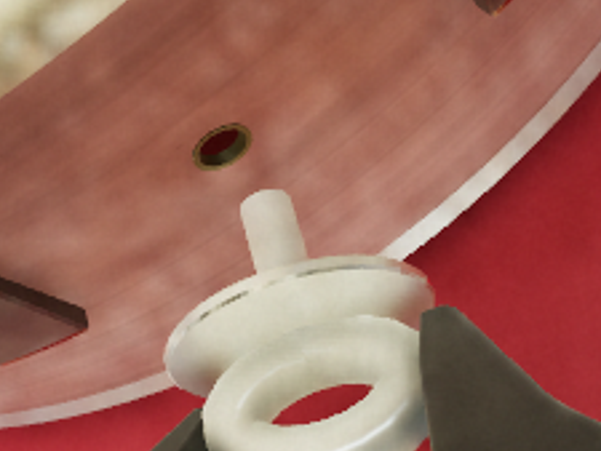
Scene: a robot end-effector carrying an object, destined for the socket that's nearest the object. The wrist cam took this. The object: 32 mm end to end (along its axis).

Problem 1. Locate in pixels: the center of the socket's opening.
(223, 149)

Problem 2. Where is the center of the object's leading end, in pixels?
(265, 204)

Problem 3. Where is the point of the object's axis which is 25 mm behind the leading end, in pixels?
(326, 420)

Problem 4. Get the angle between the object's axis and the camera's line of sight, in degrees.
56.8 deg

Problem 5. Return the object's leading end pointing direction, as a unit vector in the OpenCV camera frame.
[-0.26, -0.84, 0.48]

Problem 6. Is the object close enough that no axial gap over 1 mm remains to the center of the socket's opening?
No

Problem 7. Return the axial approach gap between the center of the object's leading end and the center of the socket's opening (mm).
14 mm

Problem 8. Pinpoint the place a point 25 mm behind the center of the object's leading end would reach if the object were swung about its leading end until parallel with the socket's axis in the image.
(379, 401)

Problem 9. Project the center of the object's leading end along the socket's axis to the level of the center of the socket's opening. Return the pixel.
(210, 110)

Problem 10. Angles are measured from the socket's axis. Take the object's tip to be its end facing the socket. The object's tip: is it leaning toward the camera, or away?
away

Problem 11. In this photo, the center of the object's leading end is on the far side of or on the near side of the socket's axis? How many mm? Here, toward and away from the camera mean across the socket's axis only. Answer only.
Near side, 8 mm

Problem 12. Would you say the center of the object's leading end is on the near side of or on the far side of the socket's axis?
Near side

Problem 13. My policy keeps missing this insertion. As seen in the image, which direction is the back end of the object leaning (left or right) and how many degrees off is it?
Left, 11.9 degrees

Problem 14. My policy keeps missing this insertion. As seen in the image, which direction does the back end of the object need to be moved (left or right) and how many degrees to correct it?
Right, 11.9 degrees
